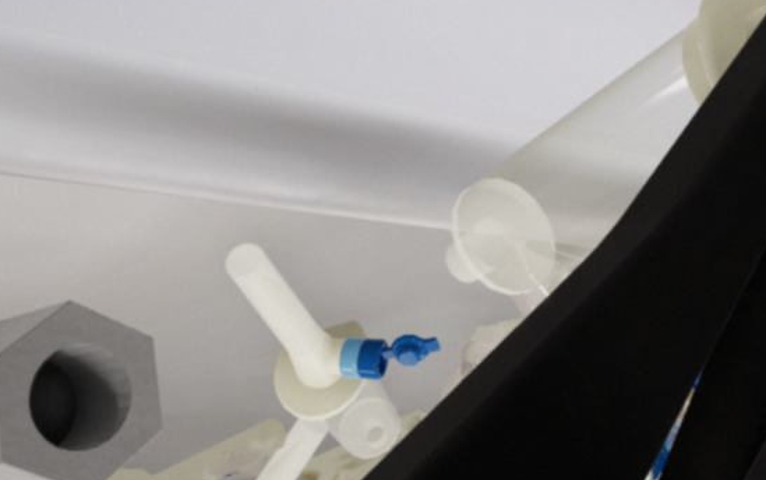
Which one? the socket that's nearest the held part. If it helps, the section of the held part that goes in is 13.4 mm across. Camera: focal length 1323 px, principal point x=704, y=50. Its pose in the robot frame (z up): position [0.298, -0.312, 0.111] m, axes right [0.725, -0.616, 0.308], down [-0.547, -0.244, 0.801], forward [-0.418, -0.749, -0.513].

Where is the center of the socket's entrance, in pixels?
x=81, y=396

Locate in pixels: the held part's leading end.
x=463, y=261

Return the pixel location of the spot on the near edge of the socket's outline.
x=29, y=409

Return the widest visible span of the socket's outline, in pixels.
110 px

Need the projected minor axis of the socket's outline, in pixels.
101 px

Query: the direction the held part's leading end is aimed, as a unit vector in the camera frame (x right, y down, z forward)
[-0.69, 0.47, 0.56]

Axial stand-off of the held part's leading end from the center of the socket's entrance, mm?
79.5 mm

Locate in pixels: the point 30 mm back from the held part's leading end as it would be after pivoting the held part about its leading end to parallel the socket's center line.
x=673, y=210

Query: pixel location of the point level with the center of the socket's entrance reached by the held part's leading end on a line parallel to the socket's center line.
x=86, y=354

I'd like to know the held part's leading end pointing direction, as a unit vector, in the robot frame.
[-0.99, -0.11, -0.13]

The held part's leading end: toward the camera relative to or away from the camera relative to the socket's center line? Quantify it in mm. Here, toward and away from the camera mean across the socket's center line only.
Away, 1.6 mm

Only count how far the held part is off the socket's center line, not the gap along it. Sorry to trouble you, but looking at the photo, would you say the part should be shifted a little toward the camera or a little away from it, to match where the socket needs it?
toward

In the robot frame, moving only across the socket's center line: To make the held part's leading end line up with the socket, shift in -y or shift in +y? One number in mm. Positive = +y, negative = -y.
0.0

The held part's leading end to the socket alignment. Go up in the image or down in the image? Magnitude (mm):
Down, 5.6 mm

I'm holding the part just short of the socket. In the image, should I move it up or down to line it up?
down

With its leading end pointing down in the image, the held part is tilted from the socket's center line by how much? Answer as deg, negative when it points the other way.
13

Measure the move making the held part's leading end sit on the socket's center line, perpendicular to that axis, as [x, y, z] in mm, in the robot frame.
[-1.9, 0.0, 5.5]

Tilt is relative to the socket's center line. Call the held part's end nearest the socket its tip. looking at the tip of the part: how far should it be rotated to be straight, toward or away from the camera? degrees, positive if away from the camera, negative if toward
-3°

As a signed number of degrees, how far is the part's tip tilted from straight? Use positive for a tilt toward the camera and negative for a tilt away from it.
-3°

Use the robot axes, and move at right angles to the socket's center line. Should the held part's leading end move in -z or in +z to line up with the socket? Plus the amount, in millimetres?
+z, 5.5 mm
